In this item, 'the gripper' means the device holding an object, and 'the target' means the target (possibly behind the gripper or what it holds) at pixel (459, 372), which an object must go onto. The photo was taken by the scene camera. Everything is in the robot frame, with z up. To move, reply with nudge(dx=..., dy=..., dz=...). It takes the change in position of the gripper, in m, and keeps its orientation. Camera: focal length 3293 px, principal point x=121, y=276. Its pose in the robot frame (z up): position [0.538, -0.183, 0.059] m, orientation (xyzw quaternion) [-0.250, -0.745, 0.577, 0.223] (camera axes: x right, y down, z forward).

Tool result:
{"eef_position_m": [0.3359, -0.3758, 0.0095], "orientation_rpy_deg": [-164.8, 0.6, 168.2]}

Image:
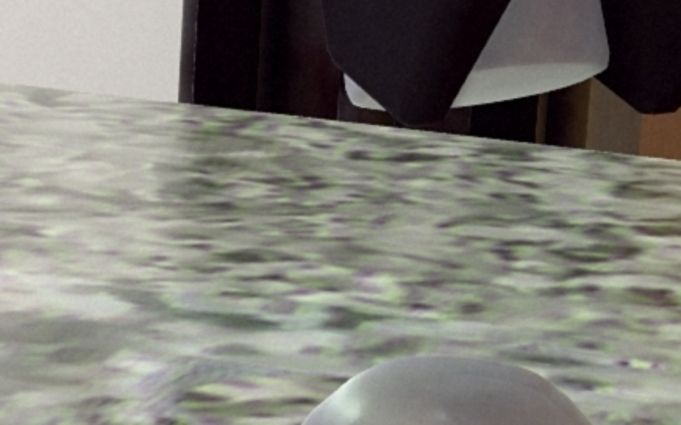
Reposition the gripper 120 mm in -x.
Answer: nudge(dx=-0.1200, dy=0.0000, dz=0.0000)
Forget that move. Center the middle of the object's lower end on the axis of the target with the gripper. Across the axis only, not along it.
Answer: nudge(dx=-0.0001, dy=-0.0002, dz=0.0000)
